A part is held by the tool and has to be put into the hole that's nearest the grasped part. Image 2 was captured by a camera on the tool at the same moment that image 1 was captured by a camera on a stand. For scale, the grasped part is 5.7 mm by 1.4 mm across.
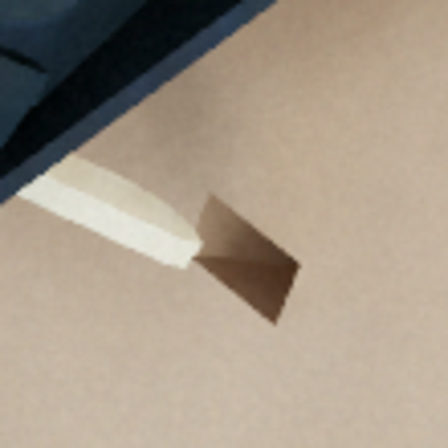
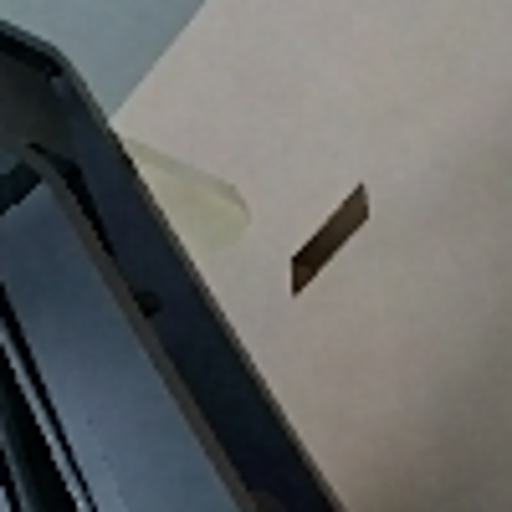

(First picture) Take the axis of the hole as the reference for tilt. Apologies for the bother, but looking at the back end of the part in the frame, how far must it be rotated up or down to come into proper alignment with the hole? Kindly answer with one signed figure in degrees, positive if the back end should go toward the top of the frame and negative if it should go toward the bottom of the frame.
-14°
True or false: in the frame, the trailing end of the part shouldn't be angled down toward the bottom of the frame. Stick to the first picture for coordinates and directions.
False
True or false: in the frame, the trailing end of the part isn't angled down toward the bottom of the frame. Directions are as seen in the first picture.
True
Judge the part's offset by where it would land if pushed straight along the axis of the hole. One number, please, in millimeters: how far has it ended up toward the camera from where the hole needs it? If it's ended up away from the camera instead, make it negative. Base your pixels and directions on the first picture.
+2.0 mm
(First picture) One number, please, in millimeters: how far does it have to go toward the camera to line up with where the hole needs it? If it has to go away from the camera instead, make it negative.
-2.0 mm
